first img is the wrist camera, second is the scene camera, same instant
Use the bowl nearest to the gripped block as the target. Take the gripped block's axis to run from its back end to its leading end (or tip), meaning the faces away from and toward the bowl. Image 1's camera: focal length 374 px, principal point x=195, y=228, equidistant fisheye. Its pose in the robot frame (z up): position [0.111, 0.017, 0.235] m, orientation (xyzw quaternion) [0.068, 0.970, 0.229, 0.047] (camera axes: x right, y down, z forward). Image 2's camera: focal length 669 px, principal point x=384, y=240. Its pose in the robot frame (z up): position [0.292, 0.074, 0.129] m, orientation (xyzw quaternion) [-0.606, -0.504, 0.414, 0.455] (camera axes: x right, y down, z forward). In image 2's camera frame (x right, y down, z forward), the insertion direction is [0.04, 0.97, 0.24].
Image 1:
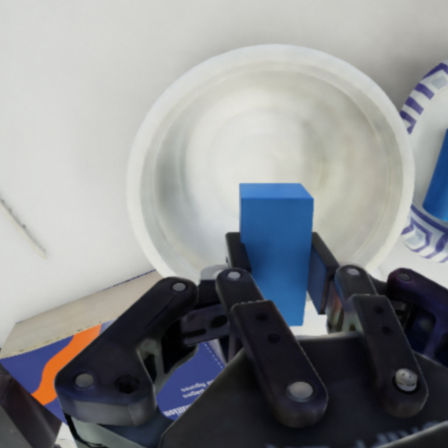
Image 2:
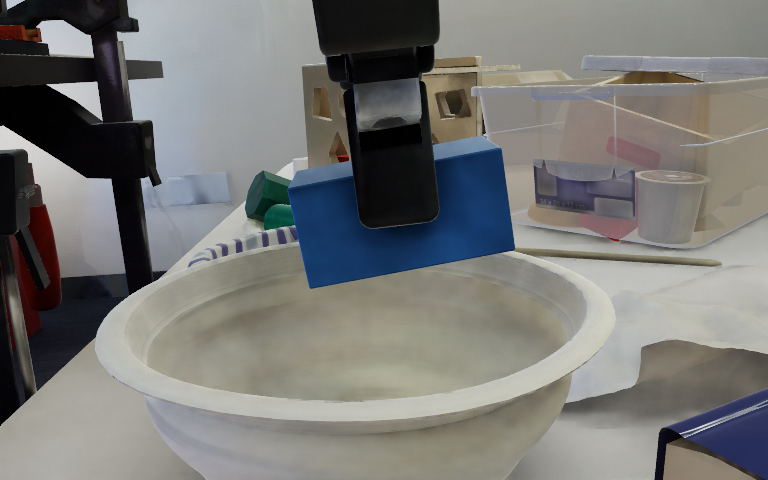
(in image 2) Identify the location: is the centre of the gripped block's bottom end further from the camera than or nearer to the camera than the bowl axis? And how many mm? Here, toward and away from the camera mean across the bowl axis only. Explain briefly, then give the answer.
Image 2: leading end at x=408, y=255, bowl at x=357, y=297
Image 1: leading end at x=268, y=242, bowl at x=276, y=200
Let g be the gap along the axis, d the offset away from image 2's camera, and s the offset to the right in image 2
s ≈ 16.4 mm
In image 2 it looks 11.7 mm out along the axis: 0.95 g + 0.32 d - 0.01 s = 11.7
In image 1 it looks -10.3 mm across the axis (right is positive): 0.93 d - 0.37 s = -10.3
Solving: g = 14.0 mm, d = -4.6 mm
Answer: 4.6 mm nearer
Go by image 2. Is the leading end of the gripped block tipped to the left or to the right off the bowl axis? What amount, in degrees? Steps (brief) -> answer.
Leading end at x=408, y=255
10 mm back along its center line: x=403, y=224
If it were straight, that would be at x=407, y=223
The difference has a component of 4.7 px to the left
At about 3.31 px/mm, that's 4.7 / 3.31 = 1.4 mm
Its back end leans asin(1.4 / 10) = 8° that way, so its leading end points to the right
Answer: 8° right
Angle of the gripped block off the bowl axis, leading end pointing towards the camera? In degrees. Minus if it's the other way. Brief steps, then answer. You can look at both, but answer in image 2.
If it were straight, the gripped block would be seen about 75° from end-on
It's seen about 73° from end-on
Its back end leans 75 - 73 = 2° nearer to the camera, so its leading end points further from the camera
Answer: -2
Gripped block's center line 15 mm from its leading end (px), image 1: x=271, y=254
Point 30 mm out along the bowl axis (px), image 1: x=285, y=227
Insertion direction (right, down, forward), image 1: [0.06, -0.45, 0.89]
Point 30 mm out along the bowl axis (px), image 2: x=352, y=204
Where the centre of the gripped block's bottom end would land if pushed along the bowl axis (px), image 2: x=410, y=299
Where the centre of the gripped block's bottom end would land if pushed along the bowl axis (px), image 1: x=265, y=229
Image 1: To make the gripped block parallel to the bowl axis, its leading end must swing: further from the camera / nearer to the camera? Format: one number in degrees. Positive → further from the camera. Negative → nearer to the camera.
-8
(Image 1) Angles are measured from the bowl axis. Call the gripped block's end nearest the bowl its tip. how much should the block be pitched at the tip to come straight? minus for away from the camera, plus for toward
+8°
